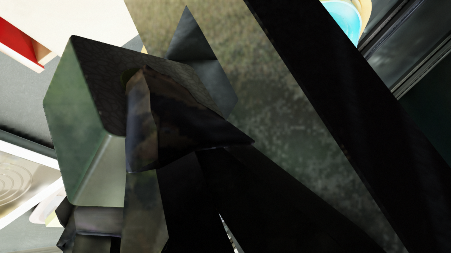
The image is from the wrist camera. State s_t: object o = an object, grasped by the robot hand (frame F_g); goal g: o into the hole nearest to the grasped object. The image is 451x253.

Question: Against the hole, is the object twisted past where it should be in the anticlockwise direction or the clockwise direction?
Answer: anticlockwise
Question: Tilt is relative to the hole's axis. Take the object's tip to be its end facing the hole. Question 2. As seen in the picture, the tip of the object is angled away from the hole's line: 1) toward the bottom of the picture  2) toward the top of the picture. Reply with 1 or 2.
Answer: 1
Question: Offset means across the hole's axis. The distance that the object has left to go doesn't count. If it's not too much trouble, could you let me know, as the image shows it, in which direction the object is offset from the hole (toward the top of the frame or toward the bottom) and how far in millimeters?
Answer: Toward the bottom of the frame, 17 mm
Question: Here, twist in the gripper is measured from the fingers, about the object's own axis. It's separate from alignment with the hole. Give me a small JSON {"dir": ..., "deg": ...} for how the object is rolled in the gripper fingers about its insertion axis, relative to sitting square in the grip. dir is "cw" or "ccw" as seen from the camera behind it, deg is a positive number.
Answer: {"dir": "ccw", "deg": 10}
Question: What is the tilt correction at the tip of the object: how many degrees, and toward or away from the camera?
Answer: 6° toward the camera
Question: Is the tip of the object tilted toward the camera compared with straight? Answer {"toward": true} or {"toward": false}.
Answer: {"toward": false}
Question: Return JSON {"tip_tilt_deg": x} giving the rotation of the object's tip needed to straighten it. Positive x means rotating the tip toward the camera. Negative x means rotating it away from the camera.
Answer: {"tip_tilt_deg": 6}
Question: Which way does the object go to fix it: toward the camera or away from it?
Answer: Away from the camera, 9 mm.
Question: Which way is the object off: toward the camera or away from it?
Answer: Toward the camera, 9 mm.
